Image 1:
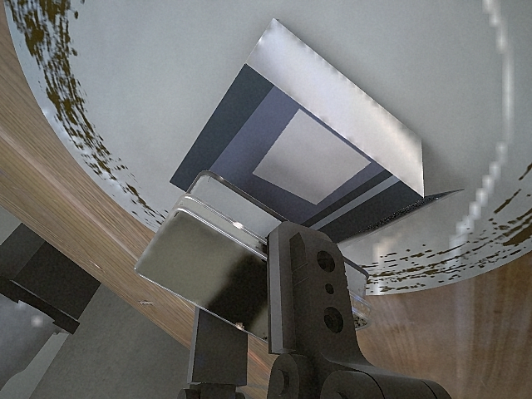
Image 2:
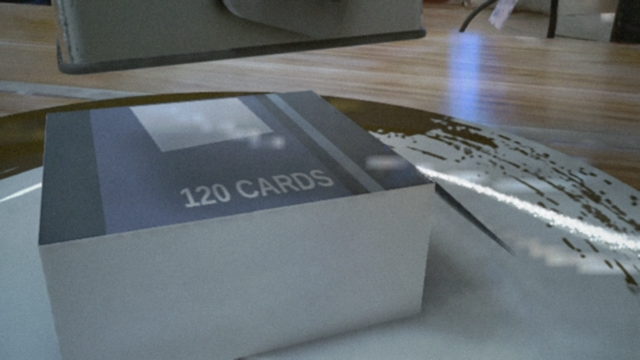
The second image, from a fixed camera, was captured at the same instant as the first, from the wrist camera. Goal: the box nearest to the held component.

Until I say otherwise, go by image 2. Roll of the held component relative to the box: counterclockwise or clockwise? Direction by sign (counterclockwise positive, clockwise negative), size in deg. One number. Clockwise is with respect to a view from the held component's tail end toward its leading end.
2

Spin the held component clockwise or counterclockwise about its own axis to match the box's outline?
clockwise

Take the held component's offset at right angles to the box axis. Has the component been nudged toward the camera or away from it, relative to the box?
Toward it

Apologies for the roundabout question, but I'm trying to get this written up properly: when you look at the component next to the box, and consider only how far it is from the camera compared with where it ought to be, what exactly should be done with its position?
Move it farther from the camera

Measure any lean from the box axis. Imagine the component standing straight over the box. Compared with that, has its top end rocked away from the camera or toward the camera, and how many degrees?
Away from the camera, 4 degrees.

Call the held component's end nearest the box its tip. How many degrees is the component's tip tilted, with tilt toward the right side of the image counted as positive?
3°

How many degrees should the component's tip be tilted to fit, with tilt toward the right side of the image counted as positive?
-3°

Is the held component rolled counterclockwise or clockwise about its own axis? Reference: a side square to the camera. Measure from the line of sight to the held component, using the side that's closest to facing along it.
counterclockwise

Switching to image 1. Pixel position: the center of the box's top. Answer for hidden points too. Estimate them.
(281, 189)

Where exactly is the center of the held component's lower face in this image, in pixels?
(258, 252)

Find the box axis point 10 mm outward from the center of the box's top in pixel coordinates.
(276, 207)

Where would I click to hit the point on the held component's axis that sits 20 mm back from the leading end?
(243, 296)

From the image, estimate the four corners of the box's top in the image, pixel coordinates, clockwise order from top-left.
(244, 61), (428, 199), (303, 263), (167, 182)

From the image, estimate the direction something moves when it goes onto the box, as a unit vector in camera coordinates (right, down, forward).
[0.26, -0.73, 0.63]

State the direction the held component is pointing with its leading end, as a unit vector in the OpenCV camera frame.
[0.25, -0.68, 0.69]

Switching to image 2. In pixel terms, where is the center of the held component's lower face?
(233, 40)

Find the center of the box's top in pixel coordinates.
(219, 142)

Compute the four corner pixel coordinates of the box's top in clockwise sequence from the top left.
(45, 112), (315, 89), (442, 181), (34, 246)

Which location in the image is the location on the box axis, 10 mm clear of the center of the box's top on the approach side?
(217, 105)

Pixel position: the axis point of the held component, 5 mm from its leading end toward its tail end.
(231, 17)

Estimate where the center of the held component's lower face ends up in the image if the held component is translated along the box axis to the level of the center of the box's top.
(237, 153)

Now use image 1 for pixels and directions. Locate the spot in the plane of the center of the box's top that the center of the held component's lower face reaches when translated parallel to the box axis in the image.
(275, 201)
